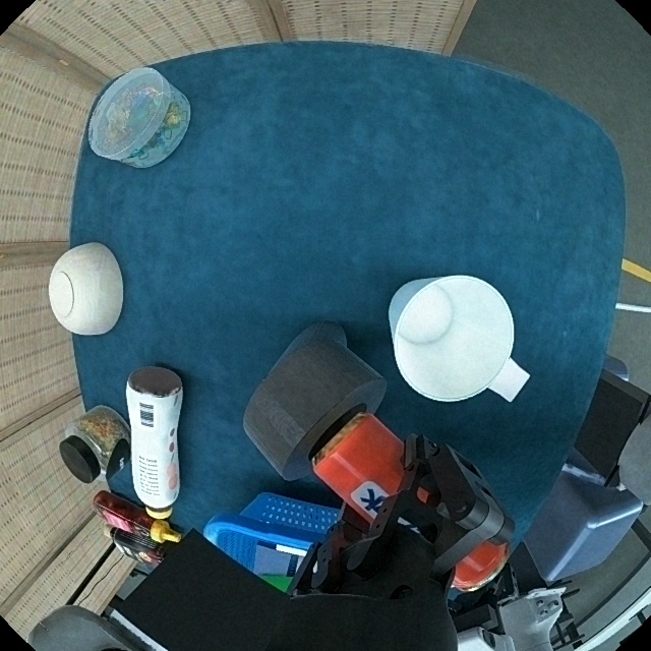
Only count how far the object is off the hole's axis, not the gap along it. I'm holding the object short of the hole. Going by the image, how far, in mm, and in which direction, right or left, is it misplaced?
2.8 mm, left
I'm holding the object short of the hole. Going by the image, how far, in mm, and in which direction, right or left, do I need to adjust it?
2.8 mm, right
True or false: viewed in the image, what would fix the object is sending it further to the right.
True
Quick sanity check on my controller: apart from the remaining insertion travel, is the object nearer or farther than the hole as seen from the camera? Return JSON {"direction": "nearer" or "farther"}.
{"direction": "nearer"}
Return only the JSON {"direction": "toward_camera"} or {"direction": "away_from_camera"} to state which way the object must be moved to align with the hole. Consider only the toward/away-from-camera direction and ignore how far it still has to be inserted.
{"direction": "away_from_camera"}
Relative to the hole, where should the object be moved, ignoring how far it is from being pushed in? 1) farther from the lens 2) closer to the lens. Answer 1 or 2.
1
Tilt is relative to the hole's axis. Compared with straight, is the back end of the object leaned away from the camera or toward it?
Away from the camera
